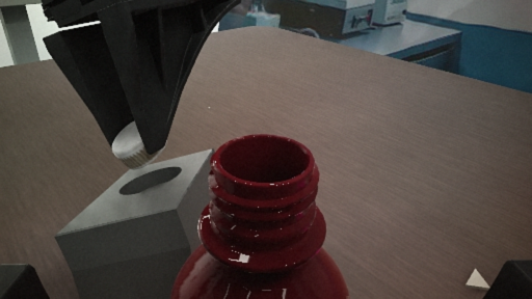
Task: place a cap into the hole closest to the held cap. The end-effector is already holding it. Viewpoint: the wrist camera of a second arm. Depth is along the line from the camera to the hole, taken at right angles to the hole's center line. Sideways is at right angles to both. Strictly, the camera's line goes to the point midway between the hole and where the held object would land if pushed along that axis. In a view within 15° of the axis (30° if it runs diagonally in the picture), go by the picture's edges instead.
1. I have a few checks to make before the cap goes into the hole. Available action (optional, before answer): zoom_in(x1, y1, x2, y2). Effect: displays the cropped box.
zoom_in(60, 90, 200, 230)
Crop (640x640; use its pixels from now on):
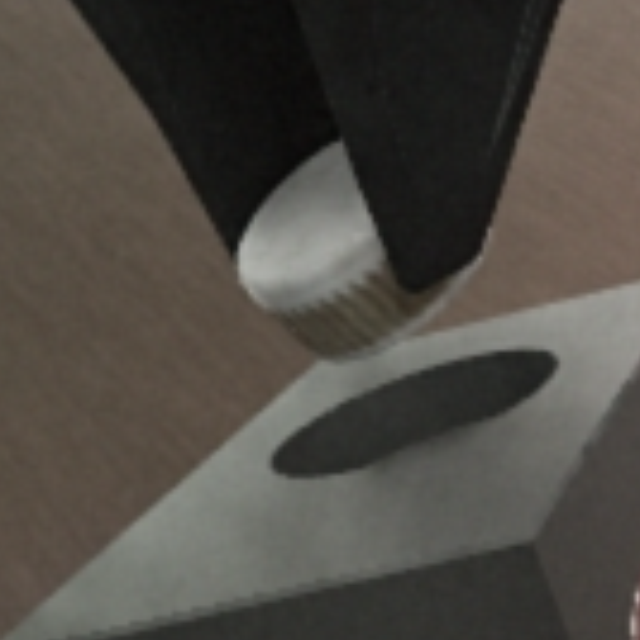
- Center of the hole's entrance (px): [416, 409]
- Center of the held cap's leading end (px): [398, 276]
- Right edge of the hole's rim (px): [556, 357]
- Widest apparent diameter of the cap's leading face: 229 px
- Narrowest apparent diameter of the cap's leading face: 105 px
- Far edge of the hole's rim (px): [404, 376]
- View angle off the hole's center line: 75°
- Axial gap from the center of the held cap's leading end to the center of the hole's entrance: 11.7 mm
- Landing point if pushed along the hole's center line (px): [429, 354]
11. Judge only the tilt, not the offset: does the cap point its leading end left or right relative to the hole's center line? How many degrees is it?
21° right
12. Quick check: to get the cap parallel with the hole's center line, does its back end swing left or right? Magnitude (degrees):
21° right
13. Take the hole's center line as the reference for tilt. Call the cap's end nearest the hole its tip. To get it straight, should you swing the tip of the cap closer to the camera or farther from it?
closer
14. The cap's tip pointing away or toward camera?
away
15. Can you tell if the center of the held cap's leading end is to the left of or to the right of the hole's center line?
Right
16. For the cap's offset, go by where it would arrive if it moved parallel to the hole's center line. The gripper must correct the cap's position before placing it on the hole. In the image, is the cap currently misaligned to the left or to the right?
To the right
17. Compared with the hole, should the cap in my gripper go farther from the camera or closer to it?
It should go closer to the camera.
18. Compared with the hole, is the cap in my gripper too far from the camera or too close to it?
It's too far from the camera.
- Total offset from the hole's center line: 25.1 mm
